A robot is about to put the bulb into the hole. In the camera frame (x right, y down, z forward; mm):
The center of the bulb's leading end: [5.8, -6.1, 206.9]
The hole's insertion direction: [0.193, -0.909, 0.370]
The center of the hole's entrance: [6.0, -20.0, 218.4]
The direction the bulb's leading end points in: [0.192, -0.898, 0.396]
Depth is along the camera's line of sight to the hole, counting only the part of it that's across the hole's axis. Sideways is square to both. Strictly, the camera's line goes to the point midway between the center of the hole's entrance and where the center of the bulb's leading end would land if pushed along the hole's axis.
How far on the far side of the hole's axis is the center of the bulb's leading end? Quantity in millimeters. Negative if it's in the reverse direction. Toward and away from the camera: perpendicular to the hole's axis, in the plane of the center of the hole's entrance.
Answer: -6
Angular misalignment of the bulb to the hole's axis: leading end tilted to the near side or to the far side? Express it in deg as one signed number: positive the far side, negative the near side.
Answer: 2
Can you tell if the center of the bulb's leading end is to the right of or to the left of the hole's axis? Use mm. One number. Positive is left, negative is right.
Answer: -3
